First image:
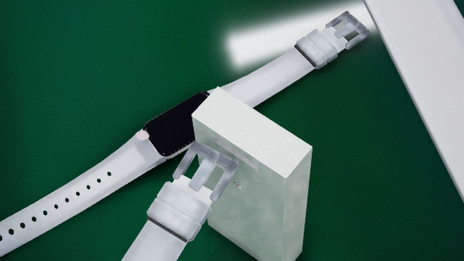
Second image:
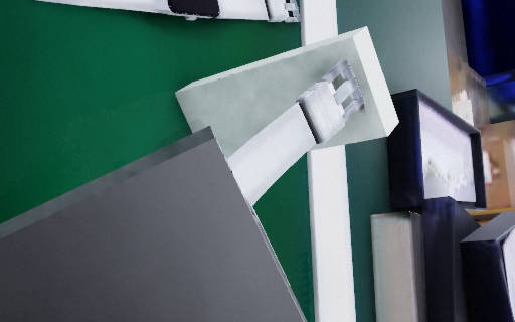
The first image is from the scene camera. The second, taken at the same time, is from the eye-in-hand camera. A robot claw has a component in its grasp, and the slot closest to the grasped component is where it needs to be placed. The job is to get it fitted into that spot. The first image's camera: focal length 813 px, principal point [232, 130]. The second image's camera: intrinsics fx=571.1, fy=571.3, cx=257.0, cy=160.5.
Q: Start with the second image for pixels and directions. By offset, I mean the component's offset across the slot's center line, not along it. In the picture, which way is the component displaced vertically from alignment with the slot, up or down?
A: Up
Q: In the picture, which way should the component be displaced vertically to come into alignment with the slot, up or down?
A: Down
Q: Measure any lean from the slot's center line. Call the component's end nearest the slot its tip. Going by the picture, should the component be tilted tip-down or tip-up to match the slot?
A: tip-down
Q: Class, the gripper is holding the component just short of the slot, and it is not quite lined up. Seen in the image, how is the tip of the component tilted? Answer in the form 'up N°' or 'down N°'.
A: up 8.5°
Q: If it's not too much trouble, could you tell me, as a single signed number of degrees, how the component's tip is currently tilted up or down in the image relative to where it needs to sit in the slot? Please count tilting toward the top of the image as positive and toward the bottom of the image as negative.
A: +8.5°
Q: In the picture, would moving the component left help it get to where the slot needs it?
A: Yes
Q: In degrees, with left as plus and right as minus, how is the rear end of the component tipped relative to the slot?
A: +8.9°
